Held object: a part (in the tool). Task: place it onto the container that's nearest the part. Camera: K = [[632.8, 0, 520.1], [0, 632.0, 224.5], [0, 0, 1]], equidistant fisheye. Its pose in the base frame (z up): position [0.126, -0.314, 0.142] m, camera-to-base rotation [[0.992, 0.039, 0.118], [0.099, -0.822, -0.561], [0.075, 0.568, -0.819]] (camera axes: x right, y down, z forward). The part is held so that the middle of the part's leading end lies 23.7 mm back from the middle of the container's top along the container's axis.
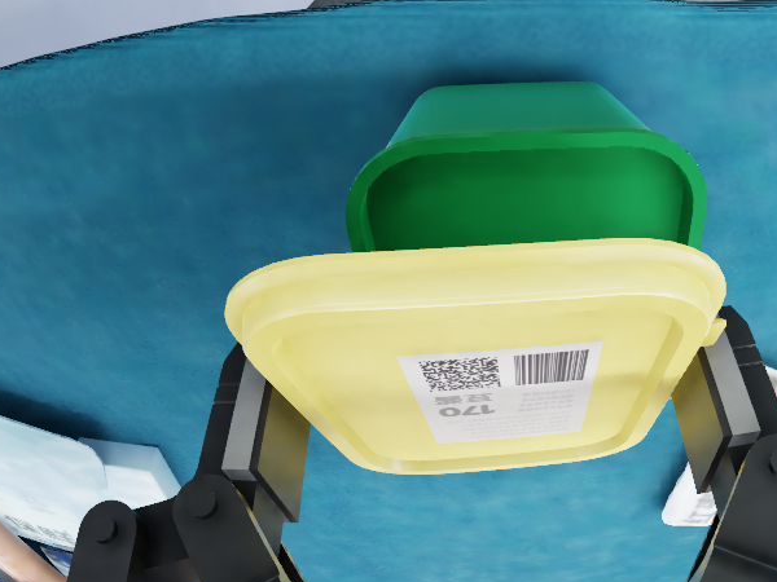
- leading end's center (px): (489, 385)
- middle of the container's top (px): (534, 321)
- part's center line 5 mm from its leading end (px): (491, 410)
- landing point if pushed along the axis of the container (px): (485, 303)
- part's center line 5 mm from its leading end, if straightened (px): (490, 405)

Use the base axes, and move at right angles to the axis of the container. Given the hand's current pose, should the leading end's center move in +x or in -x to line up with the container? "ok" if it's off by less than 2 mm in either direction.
+x

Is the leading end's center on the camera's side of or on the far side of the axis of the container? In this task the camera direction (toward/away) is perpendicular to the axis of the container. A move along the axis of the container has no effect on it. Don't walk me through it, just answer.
camera's side

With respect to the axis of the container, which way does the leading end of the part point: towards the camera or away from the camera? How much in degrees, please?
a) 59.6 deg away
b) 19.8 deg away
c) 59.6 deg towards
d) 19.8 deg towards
d

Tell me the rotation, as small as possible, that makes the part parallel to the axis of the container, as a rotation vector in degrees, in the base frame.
[-20, -3, 0]
